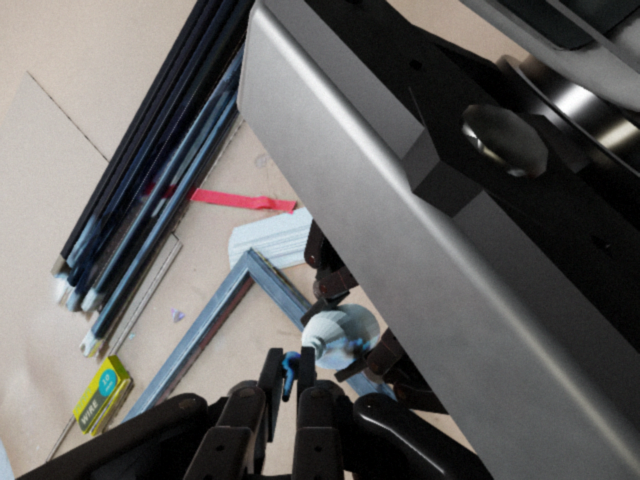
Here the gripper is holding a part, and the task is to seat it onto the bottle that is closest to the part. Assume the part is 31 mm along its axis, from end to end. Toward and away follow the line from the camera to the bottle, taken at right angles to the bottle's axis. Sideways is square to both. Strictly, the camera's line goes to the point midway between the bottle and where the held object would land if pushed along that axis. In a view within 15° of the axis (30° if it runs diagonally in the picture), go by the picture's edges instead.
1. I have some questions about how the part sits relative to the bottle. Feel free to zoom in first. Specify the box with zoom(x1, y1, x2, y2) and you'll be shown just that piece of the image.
zoom(220, 320, 330, 430)
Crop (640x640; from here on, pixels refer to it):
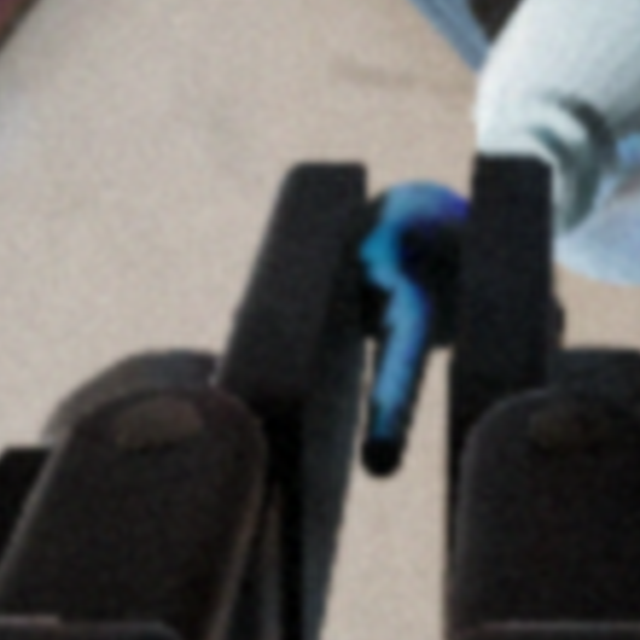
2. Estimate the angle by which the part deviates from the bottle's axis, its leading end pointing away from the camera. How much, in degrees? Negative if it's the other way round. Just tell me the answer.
+18
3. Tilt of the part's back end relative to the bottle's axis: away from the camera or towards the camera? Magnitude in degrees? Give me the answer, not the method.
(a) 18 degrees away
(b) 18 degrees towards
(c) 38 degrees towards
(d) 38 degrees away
b
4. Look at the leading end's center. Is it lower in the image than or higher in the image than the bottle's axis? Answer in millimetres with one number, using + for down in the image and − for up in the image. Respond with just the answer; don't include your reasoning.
+1.9
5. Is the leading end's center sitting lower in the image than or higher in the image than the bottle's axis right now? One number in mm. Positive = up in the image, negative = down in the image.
-1.9
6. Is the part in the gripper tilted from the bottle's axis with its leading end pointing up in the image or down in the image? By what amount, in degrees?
up, 18 degrees
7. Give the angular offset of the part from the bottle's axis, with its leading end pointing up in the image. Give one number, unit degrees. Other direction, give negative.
+18
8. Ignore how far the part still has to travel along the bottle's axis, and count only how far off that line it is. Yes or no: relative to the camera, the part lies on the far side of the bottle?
Yes
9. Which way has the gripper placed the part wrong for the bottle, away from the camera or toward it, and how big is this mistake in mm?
Away from the camera, 1.5 mm.
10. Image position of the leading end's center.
[419, 258]
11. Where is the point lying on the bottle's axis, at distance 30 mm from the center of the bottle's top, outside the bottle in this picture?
[347, 268]
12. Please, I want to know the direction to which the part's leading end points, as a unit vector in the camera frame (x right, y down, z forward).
[0.01, -0.03, 1.00]
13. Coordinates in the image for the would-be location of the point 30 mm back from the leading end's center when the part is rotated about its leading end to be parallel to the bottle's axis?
[208, 373]
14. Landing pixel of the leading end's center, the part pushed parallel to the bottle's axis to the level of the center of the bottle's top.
[513, 206]
